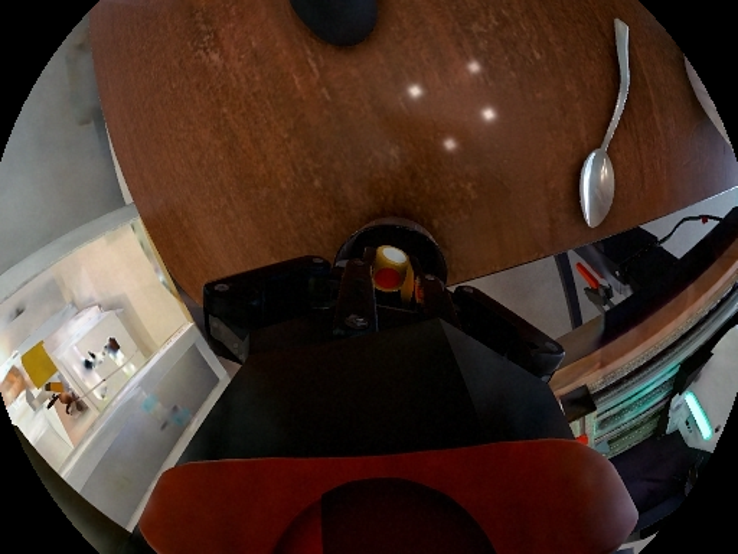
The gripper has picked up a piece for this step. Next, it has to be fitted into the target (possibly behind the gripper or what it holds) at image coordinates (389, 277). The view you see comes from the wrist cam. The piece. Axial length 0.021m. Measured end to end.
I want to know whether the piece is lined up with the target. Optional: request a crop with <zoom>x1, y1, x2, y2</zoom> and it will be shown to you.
<zoom>270, 110, 540, 380</zoom>
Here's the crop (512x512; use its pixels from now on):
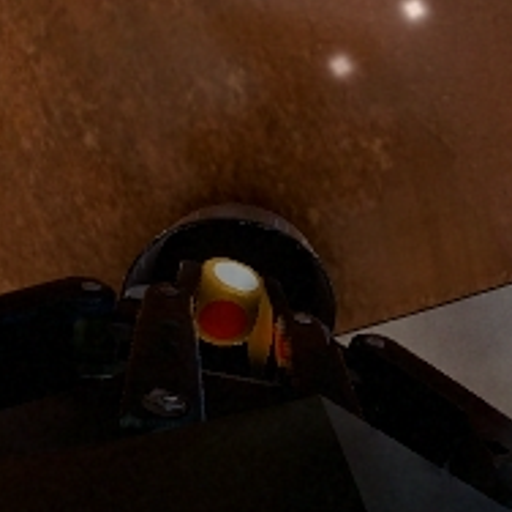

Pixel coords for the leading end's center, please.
[226, 284]

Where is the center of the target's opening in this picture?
[226, 318]

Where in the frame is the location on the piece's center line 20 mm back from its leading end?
[223, 317]

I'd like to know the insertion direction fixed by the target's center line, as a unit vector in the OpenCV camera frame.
[0.17, -0.47, 0.86]

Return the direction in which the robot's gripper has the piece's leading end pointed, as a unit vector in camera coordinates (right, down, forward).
[0.10, -0.56, 0.82]

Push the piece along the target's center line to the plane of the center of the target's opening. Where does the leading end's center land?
[230, 268]

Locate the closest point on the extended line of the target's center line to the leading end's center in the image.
[222, 336]

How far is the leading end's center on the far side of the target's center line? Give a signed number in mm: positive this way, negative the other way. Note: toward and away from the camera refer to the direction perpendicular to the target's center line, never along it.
-20.7

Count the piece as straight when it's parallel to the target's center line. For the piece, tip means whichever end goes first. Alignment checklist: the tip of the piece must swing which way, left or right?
right

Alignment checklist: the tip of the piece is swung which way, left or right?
left
